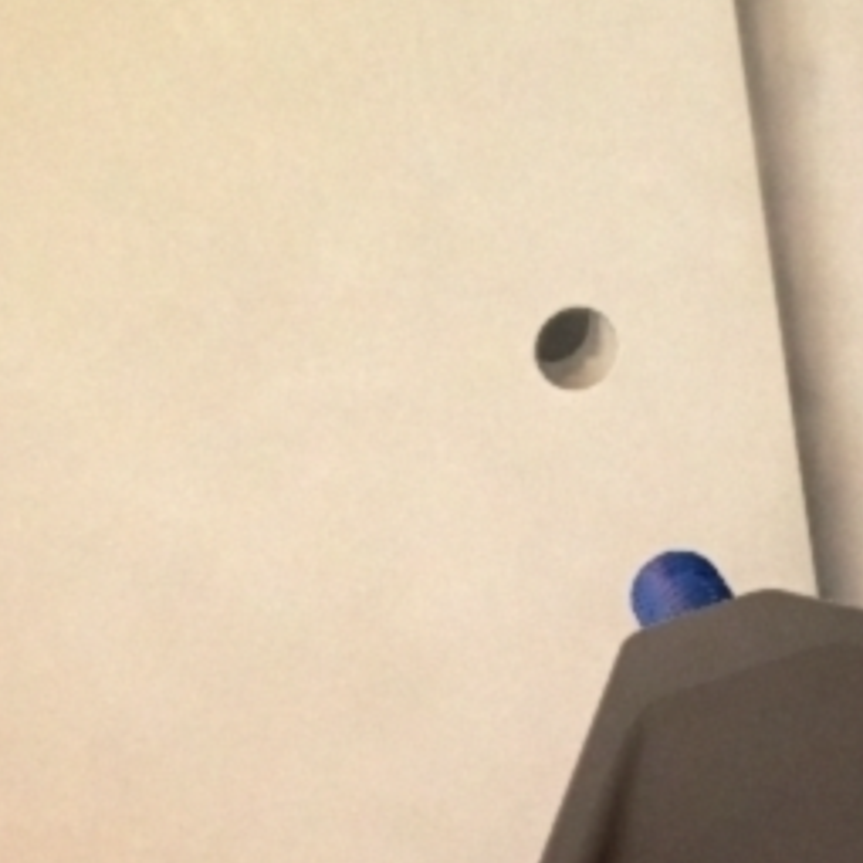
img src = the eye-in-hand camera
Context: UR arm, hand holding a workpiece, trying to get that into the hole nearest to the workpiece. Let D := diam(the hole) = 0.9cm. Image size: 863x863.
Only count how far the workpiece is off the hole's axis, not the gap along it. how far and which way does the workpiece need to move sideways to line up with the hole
2.5 mm left
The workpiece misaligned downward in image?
Yes
